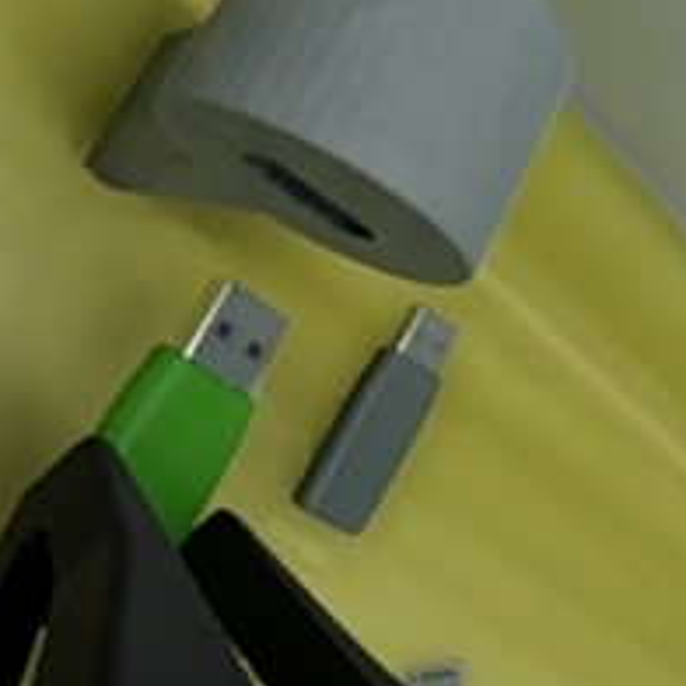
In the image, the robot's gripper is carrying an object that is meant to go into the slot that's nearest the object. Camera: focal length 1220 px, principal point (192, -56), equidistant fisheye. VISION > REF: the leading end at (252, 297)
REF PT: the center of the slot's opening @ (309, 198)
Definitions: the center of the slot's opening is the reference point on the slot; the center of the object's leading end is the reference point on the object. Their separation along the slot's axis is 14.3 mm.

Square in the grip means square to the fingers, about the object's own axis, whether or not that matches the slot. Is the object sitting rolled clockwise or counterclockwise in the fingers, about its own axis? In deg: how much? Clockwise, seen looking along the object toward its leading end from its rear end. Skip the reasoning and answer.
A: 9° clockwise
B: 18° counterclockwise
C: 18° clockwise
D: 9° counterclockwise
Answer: A

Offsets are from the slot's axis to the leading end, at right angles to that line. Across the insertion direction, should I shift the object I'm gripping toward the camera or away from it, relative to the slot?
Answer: I should shift it toward the camera.

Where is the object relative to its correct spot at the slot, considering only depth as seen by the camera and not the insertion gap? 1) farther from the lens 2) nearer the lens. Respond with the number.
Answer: 1

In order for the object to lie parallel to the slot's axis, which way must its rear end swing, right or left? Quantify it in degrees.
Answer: 0°

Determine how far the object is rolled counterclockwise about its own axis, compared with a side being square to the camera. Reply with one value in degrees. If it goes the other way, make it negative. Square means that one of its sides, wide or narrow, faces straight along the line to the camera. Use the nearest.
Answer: -35
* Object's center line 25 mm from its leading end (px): (154, 461)
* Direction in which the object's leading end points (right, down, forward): [0.51, -0.78, 0.37]
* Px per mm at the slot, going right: 7.7
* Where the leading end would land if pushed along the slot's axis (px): (306, 205)
